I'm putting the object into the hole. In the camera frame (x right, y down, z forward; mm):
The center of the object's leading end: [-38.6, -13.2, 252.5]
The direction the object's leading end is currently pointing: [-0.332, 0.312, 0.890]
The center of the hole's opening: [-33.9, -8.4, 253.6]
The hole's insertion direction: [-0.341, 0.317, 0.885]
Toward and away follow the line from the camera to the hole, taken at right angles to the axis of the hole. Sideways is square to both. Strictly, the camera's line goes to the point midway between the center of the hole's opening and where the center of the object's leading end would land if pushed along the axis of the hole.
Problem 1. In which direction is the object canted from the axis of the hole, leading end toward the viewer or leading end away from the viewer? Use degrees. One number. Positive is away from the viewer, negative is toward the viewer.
1
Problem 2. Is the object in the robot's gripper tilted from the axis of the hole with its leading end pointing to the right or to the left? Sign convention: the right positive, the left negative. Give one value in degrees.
0
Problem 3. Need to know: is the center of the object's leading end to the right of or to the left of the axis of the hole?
left
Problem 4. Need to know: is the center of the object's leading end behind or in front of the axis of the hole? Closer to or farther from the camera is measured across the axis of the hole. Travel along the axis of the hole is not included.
behind
